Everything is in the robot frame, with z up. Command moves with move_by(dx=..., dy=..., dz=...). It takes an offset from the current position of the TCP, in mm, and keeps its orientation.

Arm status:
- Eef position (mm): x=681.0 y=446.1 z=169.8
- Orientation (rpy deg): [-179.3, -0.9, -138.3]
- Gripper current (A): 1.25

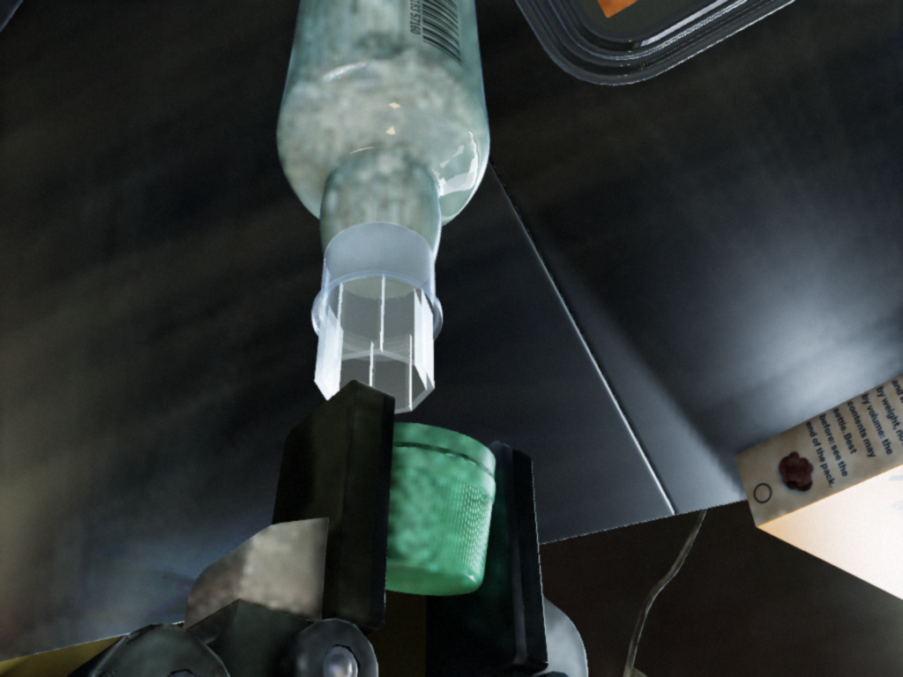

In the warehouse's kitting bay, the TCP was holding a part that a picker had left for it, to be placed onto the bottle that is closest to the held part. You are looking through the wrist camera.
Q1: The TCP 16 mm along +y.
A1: move_by(dx=0.0, dy=16.0, dz=0.0)
